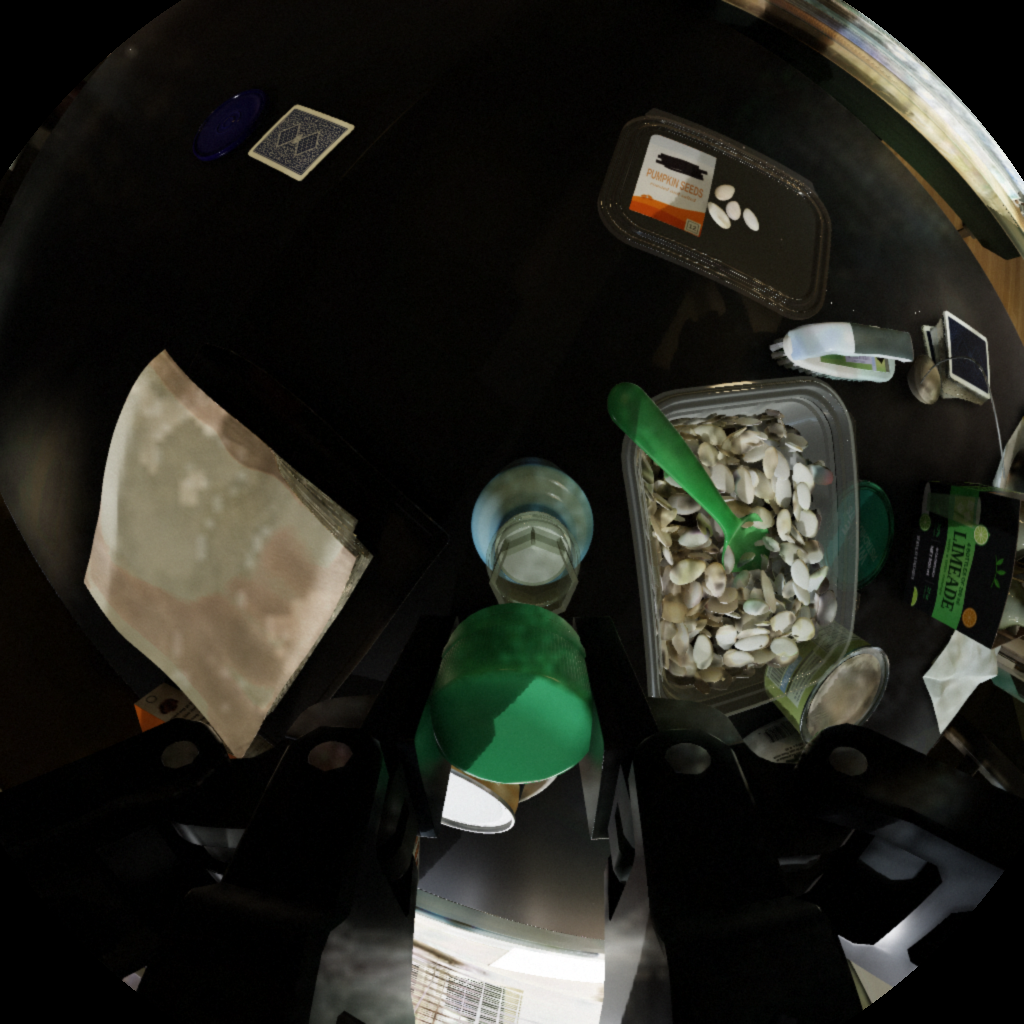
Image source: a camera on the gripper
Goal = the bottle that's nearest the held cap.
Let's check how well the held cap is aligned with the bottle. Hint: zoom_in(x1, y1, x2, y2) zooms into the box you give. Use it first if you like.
zoom_in(350, 420, 690, 760)
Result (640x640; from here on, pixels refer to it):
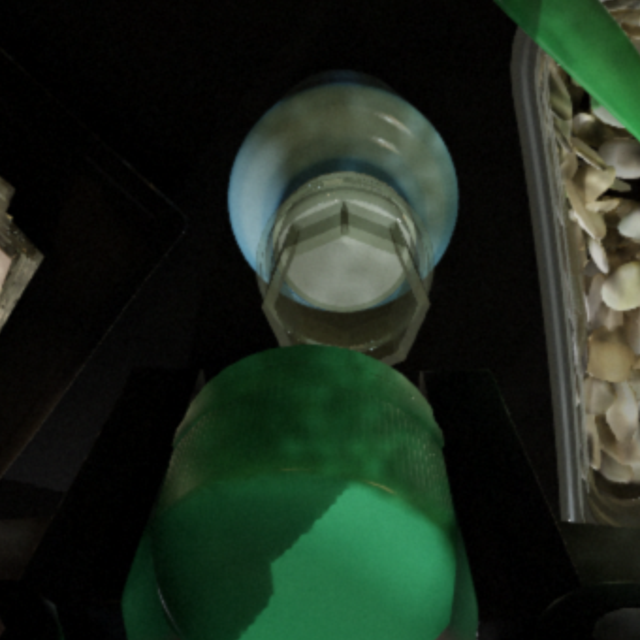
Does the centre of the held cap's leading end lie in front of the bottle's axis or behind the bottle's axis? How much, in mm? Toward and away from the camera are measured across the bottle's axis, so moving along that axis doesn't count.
behind, 6.4 mm
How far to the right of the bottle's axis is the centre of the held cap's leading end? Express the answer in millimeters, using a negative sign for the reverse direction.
-3.3
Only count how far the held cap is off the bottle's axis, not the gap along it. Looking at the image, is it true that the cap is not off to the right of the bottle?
Yes
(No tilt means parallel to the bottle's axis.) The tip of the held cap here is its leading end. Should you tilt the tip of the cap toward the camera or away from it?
away
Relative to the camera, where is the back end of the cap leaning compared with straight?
Away from the camera
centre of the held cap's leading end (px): (310, 458)
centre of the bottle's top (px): (345, 306)
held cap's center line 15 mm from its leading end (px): (306, 565)
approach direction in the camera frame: [0.04, -0.16, 0.99]
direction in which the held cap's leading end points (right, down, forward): [0.03, -0.26, 0.97]
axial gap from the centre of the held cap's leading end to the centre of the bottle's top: 26.7 mm
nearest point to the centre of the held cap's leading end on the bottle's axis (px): (347, 399)
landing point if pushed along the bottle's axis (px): (317, 353)
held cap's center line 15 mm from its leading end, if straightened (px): (303, 551)
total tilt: 6 degrees
